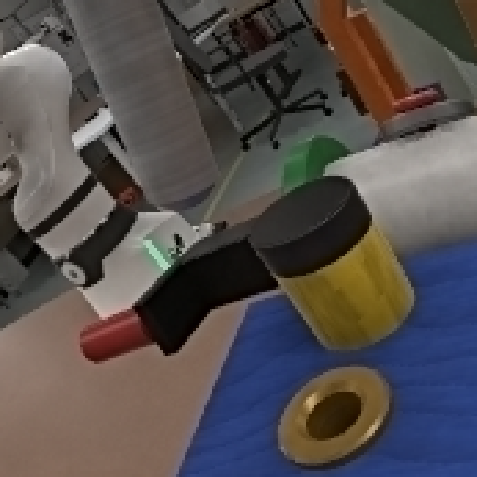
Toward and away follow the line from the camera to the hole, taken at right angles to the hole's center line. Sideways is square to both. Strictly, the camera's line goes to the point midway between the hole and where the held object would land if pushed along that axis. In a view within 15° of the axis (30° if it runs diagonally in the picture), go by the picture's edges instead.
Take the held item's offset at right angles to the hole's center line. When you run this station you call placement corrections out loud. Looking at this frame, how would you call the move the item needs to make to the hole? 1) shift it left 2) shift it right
1
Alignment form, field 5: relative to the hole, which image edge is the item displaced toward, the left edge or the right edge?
Right edge
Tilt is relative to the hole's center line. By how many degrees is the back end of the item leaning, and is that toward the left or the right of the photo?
15°, toward the right.
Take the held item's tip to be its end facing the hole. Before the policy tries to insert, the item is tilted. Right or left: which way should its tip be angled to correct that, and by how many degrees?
Right, 15 degrees
